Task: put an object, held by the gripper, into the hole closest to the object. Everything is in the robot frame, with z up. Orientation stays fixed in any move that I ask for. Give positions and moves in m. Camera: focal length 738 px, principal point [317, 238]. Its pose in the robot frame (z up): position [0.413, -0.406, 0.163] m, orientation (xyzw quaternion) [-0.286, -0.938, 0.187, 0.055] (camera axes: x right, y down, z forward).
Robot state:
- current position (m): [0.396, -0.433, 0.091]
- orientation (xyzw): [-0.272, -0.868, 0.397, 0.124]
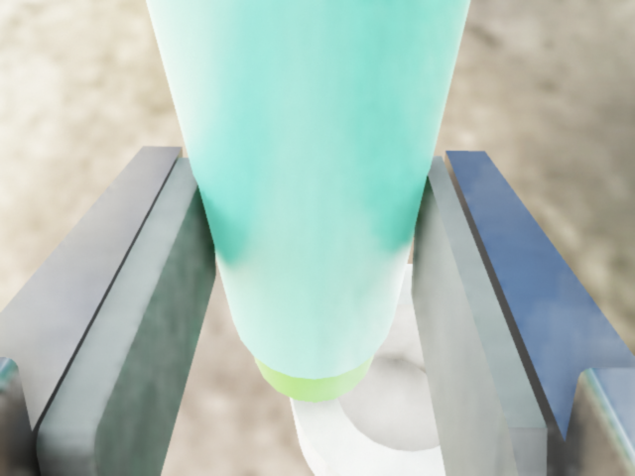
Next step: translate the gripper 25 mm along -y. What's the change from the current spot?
[0.000, -0.025, 0.000]
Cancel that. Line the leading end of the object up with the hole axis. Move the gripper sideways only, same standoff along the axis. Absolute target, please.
[0.386, -0.420, 0.091]
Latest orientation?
[-0.272, -0.868, 0.397, 0.124]
